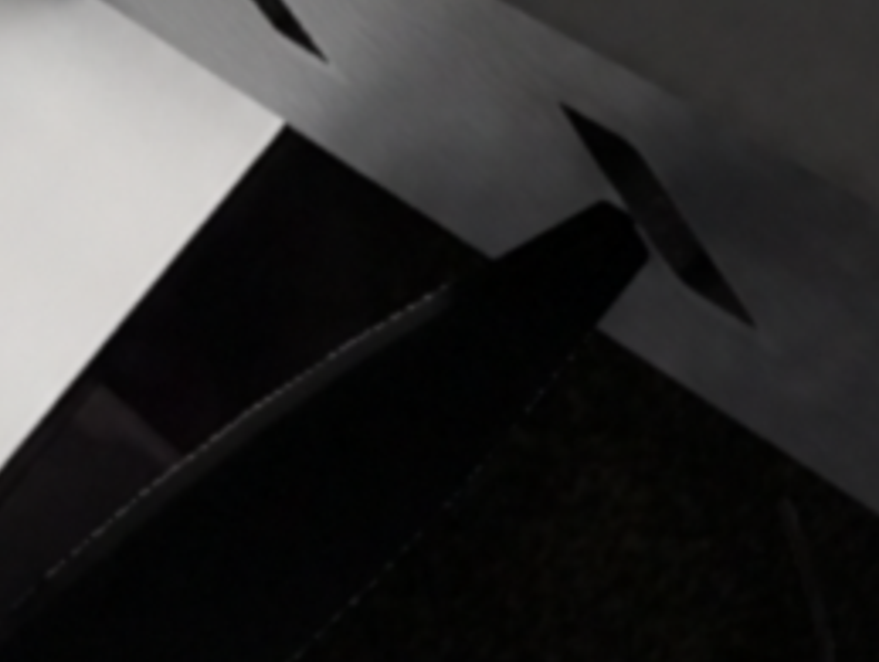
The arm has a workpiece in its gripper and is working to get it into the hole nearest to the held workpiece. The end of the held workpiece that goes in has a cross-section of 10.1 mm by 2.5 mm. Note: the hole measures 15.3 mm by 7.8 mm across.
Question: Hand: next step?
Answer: Tilt the workpiece's tail end 3 deg toward the bottom of the picture and 3 deg further from the camera, pivoting on its leading end. Then slide it straight in.
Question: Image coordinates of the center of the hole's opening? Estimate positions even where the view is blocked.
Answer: [656, 215]
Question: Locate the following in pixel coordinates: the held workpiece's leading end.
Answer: [629, 225]
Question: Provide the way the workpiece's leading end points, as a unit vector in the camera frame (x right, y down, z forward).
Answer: [0.75, -0.64, 0.17]
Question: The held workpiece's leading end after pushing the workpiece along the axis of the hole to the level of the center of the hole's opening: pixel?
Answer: [647, 207]
